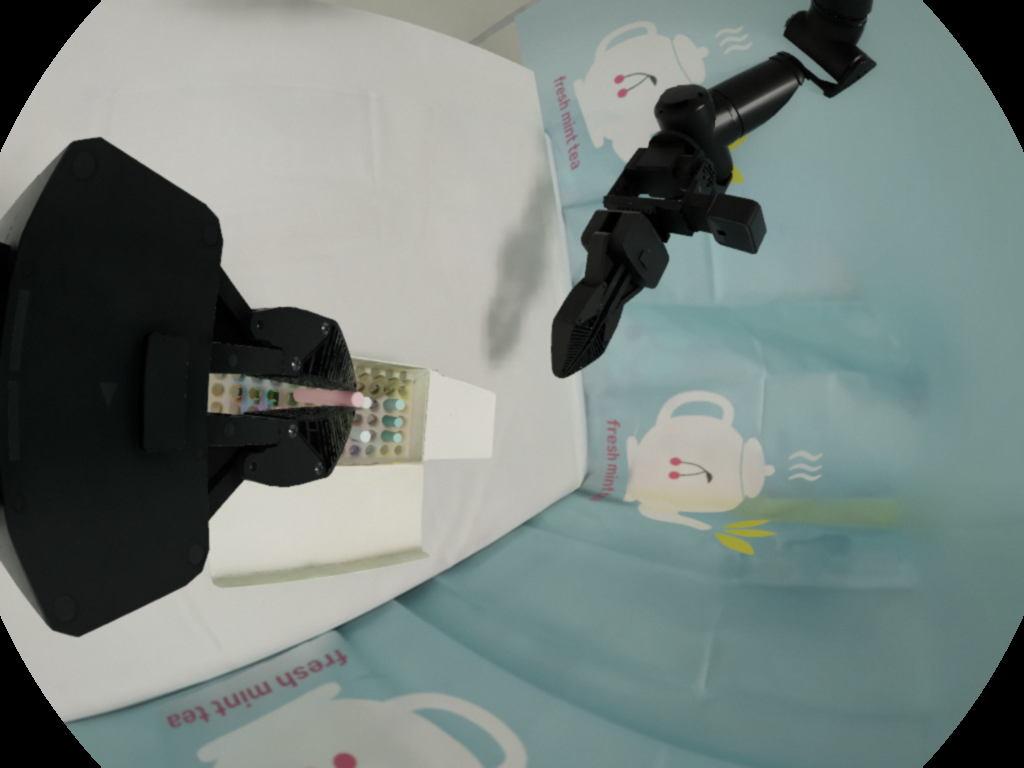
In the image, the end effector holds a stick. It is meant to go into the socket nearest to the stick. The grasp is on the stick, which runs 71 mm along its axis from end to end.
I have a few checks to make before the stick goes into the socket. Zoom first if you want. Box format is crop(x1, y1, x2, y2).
crop(240, 350, 340, 450)
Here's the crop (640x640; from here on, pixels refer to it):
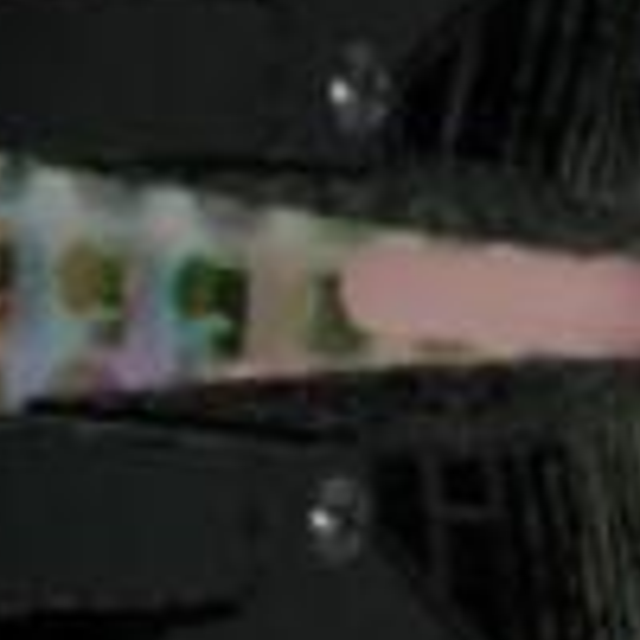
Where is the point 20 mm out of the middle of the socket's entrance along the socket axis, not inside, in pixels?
x=374, y=308
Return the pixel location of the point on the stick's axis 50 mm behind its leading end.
x=624, y=308
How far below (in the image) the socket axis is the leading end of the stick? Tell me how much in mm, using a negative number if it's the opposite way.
-2
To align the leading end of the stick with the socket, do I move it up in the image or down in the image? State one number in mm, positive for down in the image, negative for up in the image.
+2
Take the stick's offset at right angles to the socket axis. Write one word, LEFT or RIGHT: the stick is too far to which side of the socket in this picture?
LEFT
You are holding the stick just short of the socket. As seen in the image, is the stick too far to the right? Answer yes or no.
No
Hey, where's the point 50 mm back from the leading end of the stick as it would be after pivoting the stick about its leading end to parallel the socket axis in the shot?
x=539, y=307
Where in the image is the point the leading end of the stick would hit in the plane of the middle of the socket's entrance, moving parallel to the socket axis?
x=307, y=283
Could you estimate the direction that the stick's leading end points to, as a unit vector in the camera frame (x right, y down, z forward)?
[-0.84, -0.01, 0.55]
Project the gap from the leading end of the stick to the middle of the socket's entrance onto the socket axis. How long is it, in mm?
Hard to tell from nearly end-on: about 6 to 36 mm. A side view would settle it.
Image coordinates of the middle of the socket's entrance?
x=327, y=302
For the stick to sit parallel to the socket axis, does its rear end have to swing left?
yes
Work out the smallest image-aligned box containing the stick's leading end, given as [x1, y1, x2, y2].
[340, 247, 414, 333]
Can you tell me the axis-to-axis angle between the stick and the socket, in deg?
9°
